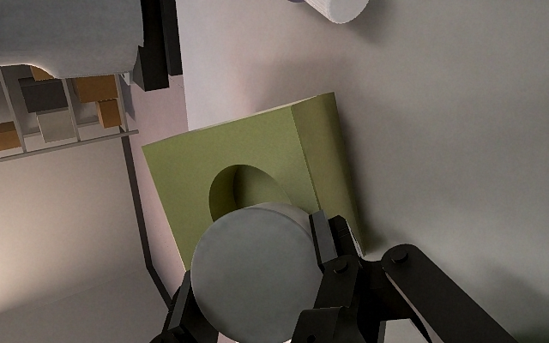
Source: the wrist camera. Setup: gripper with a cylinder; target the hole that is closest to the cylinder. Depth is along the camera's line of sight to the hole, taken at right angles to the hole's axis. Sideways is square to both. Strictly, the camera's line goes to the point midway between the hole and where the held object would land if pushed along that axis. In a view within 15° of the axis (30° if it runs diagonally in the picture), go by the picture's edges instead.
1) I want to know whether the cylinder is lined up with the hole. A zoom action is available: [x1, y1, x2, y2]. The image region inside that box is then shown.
[110, 43, 410, 343]
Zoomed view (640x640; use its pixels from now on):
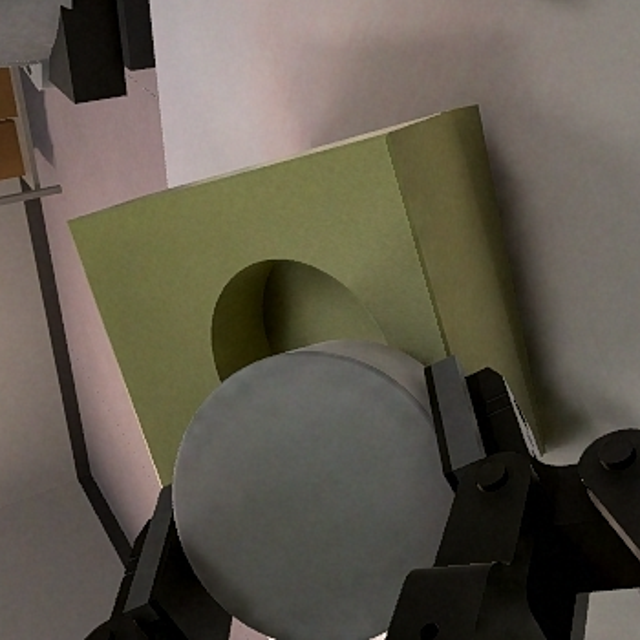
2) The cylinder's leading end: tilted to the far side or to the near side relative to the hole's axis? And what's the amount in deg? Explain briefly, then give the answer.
If it were straight, the cylinder would be seen about 44° from end-on
It's seen about 16° from end-on
Its tail end leans 44 - 16 = 28° to the near side, so its leading end points to the far side
=> 28° to the far side
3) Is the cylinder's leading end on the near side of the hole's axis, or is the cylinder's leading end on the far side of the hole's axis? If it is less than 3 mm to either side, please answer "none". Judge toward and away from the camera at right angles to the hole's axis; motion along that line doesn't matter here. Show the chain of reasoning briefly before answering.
Leading end at [351, 459], hole at [298, 366]
Gap along the axis ≈ 13.0 mm
Pushed straight in, it lands at [379, 433]
Its miss has a component of 22.9 px to the near side
Scale that way ≈ 3.11 px/mm
Offset = 22.9 / 3.11 = 7.4 mm
=> Near side
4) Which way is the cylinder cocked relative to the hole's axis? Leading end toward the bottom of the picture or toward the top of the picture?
Down
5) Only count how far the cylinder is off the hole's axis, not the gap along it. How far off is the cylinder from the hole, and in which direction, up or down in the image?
24.6 mm down
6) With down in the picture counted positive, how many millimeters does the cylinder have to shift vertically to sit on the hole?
-24.6 mm
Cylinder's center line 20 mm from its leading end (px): [331, 479]
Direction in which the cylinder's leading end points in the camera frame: [0.21, 0.01, 0.98]
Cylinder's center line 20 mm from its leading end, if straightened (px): [301, 505]
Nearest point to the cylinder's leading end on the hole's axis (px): [266, 388]
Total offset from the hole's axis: 25.7 mm
